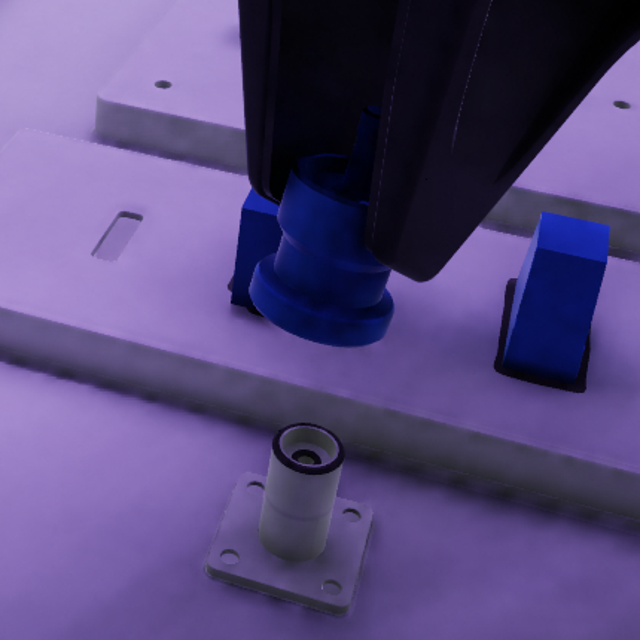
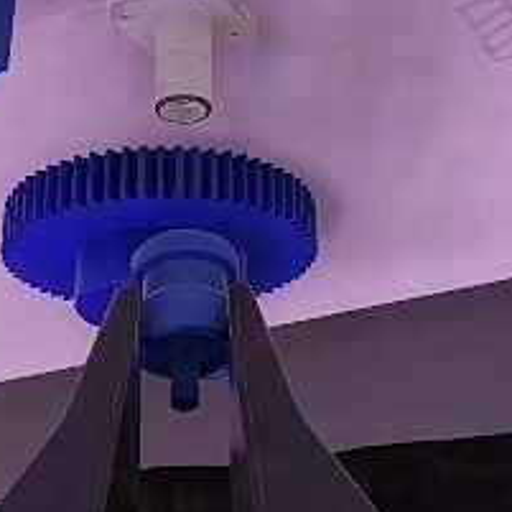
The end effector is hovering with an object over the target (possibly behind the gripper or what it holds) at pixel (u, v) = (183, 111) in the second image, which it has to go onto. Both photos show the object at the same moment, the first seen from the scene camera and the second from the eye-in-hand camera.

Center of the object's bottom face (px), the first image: [316, 312]
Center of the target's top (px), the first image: [309, 445]
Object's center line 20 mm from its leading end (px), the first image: [375, 134]
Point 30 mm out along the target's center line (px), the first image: [349, 229]
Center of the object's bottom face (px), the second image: [185, 258]
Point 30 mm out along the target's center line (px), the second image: [183, 309]
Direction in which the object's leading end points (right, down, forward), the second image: [-0.08, -0.70, 0.71]
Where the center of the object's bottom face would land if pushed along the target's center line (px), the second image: [185, 122]
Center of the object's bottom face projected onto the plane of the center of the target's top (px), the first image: [290, 460]
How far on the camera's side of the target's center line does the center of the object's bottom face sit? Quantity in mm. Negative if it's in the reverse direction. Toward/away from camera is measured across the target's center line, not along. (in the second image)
-3.6
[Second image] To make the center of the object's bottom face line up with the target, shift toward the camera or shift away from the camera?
Toward
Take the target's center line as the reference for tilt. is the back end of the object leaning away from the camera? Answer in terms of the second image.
no
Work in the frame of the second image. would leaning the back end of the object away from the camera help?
yes
